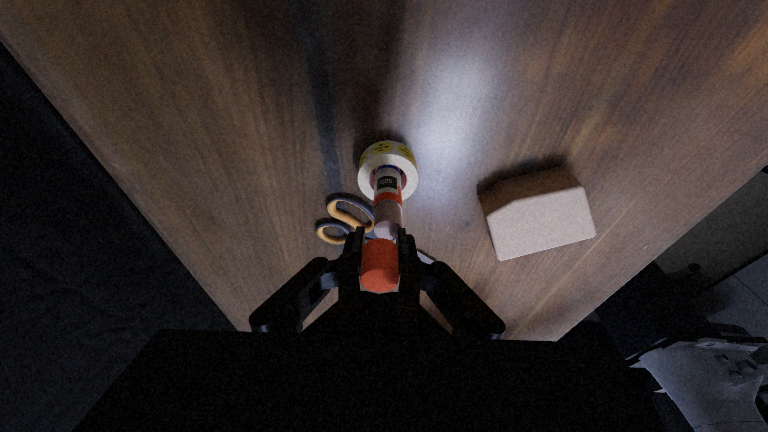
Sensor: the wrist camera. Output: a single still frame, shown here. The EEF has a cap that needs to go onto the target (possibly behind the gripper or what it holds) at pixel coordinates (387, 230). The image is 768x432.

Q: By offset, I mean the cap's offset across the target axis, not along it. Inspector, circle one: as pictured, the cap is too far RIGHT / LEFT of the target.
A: Left

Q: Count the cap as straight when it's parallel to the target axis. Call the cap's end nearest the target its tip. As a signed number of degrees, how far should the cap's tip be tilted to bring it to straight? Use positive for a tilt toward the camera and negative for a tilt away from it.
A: +4.3°

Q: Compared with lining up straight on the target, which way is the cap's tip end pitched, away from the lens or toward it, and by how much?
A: Away from the lens, 4.3°

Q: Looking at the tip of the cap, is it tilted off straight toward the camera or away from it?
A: Away

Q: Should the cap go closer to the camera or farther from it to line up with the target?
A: Farther

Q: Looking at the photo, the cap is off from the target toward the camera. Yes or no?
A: Yes
